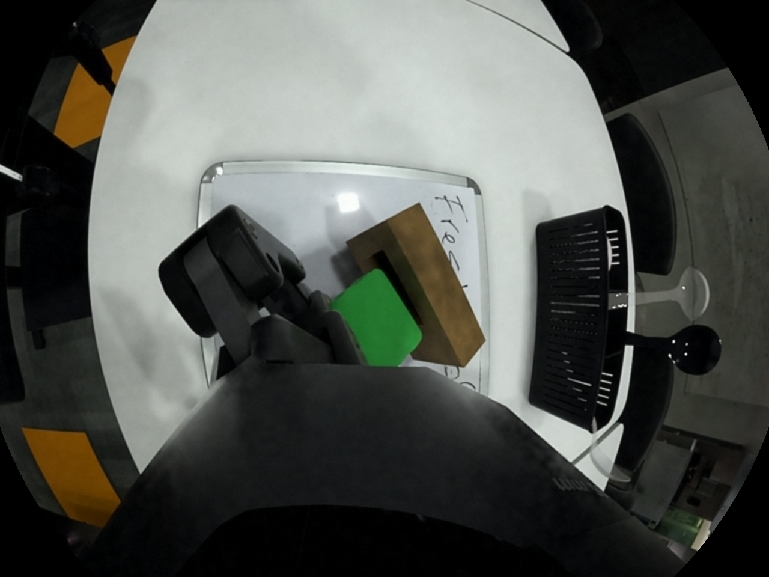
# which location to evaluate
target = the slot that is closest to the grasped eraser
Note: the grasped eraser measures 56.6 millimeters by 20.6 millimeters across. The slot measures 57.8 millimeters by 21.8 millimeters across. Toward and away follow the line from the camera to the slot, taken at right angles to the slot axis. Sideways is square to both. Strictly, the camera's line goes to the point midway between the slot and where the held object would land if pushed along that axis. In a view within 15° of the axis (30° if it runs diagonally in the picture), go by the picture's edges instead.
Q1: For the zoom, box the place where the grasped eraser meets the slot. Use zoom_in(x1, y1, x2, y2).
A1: zoom_in(310, 200, 480, 370)
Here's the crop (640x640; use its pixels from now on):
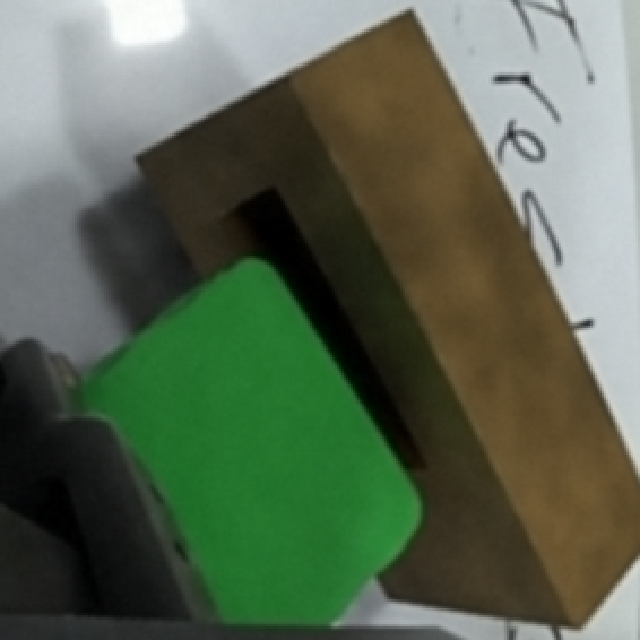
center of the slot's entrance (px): (319, 338)
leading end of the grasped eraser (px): (316, 392)
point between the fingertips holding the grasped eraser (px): (124, 547)
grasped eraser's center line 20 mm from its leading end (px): (241, 459)
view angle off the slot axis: 58 deg
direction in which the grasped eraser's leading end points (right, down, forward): [0.63, -0.52, 0.57]
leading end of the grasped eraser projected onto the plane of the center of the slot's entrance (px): (346, 368)
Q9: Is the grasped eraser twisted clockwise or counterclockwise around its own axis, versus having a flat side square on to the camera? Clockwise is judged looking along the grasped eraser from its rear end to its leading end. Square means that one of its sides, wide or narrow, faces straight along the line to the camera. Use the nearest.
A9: clockwise
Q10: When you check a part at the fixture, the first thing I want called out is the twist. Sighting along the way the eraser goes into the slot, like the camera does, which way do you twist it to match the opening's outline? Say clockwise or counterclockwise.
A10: clockwise
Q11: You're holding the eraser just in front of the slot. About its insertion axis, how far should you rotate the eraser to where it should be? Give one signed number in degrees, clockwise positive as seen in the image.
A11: +4°
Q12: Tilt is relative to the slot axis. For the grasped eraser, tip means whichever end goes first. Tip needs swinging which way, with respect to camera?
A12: Toward the camera.
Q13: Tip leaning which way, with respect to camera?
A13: Away from the camera.
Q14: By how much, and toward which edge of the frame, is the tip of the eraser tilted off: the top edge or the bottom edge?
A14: 2° toward the top edge
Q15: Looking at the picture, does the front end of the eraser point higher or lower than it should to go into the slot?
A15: higher
